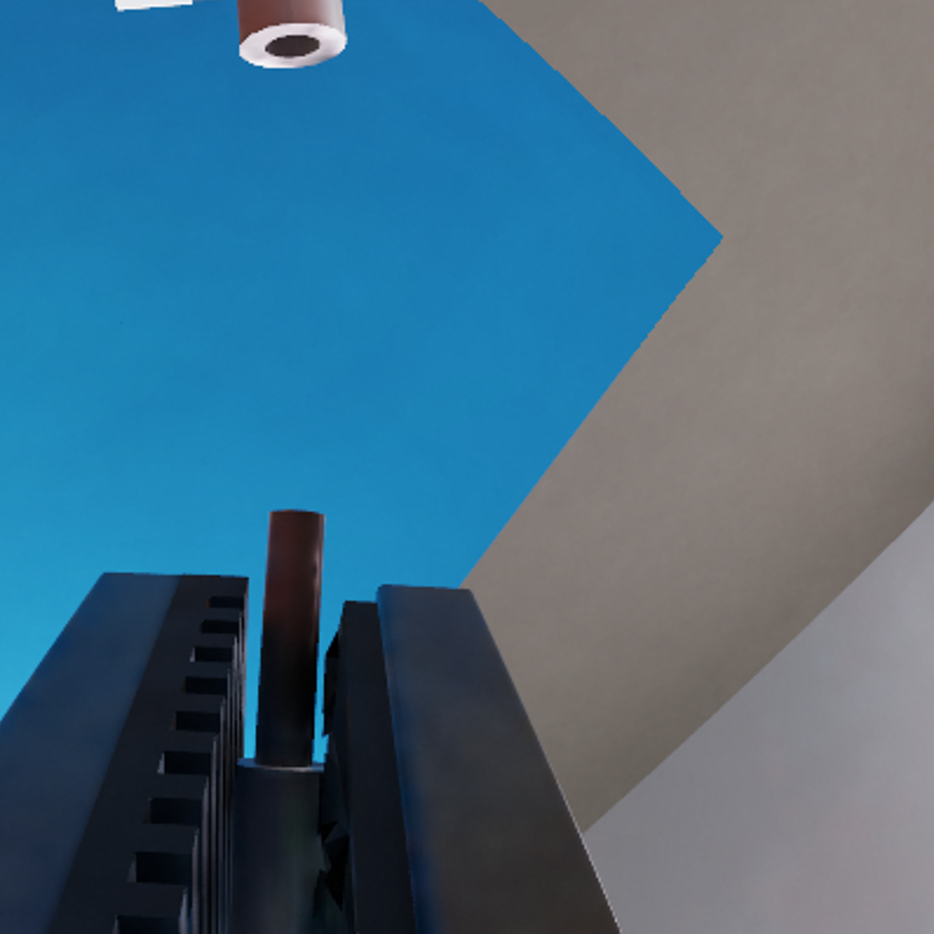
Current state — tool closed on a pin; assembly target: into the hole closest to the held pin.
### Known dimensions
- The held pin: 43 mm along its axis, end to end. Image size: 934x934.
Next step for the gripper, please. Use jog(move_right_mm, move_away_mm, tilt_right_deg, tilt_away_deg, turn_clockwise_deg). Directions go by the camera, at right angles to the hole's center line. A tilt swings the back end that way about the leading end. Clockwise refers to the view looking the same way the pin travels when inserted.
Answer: jog(0.9, -2.1, 6, 1, 0)
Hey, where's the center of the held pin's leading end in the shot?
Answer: (297, 508)
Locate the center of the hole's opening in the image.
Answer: (293, 44)
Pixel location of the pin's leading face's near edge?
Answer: (297, 505)
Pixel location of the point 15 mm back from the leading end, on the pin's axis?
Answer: (283, 767)
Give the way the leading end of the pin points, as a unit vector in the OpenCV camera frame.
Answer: [0.06, -1.00, -0.07]
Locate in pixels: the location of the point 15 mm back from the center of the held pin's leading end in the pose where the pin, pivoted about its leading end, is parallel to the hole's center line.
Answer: (309, 767)
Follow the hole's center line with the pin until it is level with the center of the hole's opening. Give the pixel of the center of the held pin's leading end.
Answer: (279, 60)
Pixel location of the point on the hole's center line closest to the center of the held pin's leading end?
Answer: (313, 504)
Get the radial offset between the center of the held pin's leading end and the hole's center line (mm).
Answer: 2
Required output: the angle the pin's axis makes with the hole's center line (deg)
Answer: 6
